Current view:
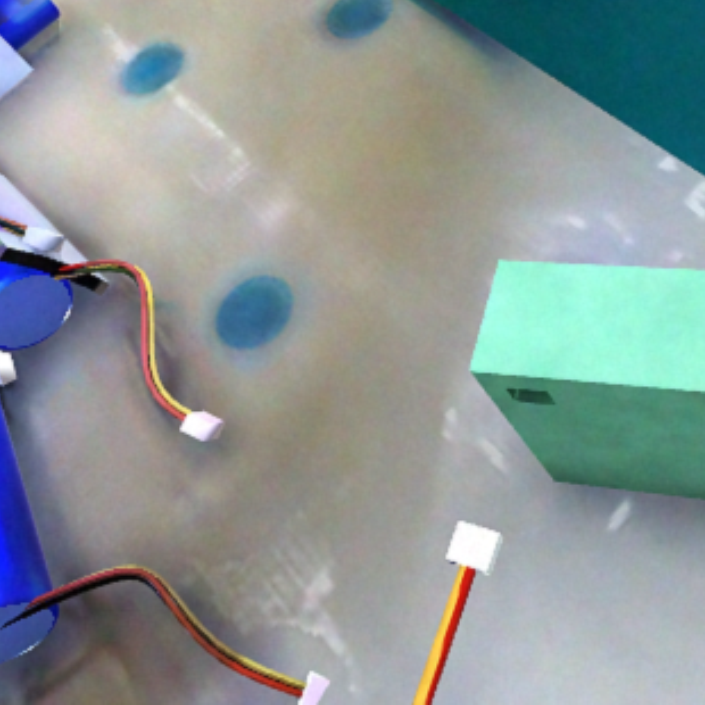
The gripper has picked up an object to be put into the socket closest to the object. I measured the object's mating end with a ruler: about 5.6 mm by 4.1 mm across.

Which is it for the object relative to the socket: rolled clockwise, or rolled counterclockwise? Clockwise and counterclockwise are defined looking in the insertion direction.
clockwise

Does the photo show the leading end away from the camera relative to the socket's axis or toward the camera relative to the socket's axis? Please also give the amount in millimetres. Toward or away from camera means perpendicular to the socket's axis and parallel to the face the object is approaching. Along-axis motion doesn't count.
toward, 3 mm

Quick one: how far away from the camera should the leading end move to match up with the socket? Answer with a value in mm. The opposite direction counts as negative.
3

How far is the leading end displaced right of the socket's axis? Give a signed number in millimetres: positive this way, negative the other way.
-2

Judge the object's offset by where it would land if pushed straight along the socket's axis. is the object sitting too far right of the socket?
no

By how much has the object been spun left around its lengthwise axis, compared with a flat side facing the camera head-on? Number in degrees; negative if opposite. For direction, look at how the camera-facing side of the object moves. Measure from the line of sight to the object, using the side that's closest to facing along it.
14.4

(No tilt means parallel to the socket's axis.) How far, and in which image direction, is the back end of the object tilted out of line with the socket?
6.4° to the left

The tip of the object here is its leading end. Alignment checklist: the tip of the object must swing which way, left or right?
left

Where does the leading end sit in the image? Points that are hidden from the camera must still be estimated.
[482, 528]

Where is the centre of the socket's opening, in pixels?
[531, 396]

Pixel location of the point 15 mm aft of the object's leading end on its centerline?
[439, 645]

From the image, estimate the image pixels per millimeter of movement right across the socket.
7.1

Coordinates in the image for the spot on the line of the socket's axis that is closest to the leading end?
[497, 537]

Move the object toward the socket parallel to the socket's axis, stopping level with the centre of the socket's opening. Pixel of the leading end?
[516, 386]
